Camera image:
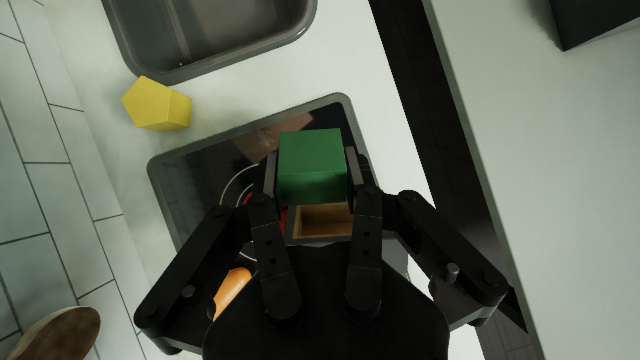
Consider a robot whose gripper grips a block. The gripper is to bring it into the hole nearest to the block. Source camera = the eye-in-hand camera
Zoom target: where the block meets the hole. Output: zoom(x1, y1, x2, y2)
zoom(250, 110, 400, 260)
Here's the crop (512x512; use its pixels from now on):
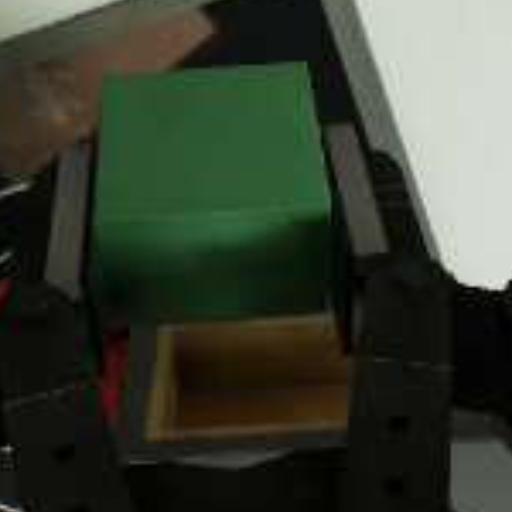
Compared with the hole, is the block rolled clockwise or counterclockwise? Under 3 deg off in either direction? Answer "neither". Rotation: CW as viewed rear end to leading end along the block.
neither
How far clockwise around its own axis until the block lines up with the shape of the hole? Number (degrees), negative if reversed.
1
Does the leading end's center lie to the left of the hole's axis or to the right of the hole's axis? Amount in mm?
Left, 8.6 mm
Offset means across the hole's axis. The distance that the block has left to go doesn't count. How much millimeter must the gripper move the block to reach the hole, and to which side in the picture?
8.6 mm to the right
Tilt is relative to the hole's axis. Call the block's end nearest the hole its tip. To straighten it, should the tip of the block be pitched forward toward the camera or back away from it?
The tip should be pitched forward toward the camera.
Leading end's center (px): (216, 241)
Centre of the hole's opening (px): (269, 369)
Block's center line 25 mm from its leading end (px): (208, 139)
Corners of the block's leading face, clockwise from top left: (119, 179), (305, 167), (327, 312), (113, 327)
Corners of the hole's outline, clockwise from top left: (171, 330), (358, 319), (386, 417), (160, 430)
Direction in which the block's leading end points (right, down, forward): [0.04, 0.70, 0.72]
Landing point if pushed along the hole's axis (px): (225, 372)
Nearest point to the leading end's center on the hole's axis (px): (262, 239)
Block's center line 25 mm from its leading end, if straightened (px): (207, 111)
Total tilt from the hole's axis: 25 deg
